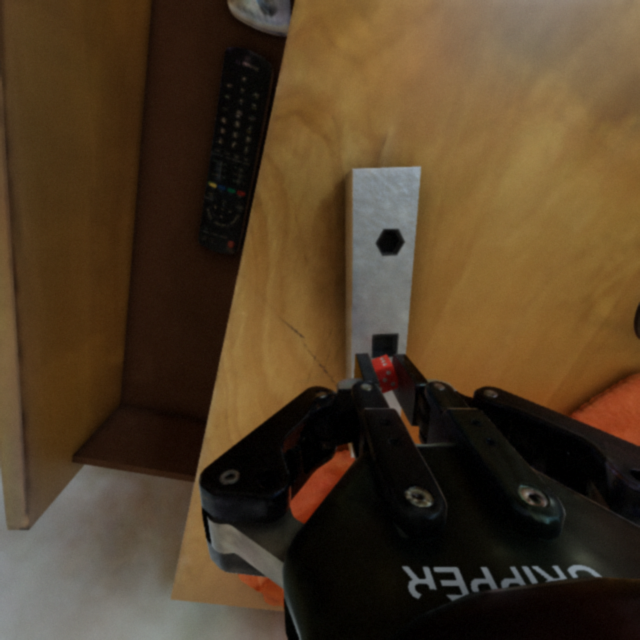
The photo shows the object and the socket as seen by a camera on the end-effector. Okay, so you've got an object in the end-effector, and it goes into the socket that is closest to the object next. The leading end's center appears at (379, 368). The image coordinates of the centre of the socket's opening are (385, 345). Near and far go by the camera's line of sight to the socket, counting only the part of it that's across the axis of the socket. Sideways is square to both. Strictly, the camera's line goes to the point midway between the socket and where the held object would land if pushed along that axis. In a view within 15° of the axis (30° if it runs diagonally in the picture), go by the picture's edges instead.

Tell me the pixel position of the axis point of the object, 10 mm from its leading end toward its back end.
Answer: (382, 377)
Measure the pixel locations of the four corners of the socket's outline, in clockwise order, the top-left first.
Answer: (373, 335), (397, 334), (396, 355), (372, 357)
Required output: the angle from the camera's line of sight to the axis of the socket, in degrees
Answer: 30.3 deg
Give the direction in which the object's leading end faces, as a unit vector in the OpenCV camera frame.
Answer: [0.00, -0.29, 0.96]
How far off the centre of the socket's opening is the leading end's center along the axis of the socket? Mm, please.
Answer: 20 mm
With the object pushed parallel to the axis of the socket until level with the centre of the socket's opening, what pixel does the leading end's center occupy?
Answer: (371, 352)
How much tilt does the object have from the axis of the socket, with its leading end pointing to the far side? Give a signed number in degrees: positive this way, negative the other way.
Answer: 5.2
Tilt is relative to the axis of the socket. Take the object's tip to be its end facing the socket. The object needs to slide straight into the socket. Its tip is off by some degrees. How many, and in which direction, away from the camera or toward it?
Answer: 5.2 degrees, away from the camera.
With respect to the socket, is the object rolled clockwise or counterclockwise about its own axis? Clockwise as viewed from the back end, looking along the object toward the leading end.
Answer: Counterclockwise
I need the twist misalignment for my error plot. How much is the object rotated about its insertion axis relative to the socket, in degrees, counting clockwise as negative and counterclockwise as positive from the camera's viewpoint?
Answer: 20.7°
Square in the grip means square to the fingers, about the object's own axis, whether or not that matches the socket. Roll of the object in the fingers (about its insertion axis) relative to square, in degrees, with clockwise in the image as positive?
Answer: -22.8°
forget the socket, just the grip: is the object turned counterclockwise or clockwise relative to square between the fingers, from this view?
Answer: counterclockwise
